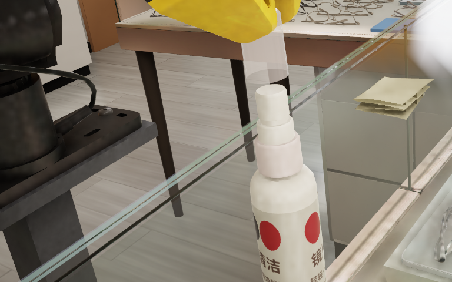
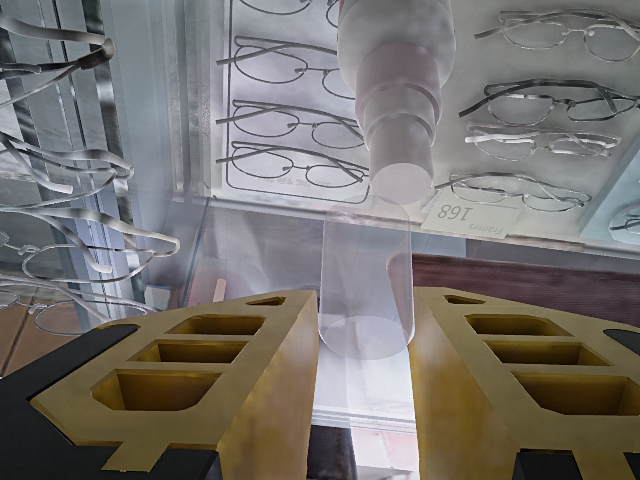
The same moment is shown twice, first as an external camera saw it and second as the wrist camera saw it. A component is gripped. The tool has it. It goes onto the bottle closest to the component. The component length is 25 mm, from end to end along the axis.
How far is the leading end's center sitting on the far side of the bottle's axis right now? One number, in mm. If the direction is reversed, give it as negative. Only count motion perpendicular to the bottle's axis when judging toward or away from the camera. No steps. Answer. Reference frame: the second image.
2.3
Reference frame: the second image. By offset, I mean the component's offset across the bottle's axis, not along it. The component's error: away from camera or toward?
Away from the camera.
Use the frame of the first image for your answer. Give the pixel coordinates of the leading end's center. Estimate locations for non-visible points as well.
(267, 76)
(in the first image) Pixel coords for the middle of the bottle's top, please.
(270, 89)
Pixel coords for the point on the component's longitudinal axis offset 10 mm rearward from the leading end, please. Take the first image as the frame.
(263, 51)
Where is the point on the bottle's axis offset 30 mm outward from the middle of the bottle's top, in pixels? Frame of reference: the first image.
(261, 15)
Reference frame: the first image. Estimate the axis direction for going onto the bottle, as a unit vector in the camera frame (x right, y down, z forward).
[0.15, 0.90, 0.42]
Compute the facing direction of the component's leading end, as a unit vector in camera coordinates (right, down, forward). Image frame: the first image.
[0.16, 0.90, 0.41]
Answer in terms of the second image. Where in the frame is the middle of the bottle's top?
(401, 184)
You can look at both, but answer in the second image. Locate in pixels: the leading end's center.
(366, 225)
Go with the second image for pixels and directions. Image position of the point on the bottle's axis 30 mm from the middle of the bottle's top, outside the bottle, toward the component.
(407, 314)
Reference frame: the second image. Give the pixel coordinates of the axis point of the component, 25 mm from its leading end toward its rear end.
(366, 338)
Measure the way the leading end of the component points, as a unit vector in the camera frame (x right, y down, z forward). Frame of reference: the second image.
[0.05, -0.76, 0.65]
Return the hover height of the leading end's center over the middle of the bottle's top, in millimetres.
8.2 mm
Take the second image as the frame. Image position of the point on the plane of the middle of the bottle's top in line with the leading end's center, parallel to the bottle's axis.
(367, 194)
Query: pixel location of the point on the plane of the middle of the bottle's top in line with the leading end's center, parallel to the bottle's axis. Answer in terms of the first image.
(269, 96)
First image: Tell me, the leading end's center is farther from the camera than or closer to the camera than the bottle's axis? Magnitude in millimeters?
Closer, 7.2 mm
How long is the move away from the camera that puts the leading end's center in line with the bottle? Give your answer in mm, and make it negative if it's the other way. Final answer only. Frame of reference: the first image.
7.2
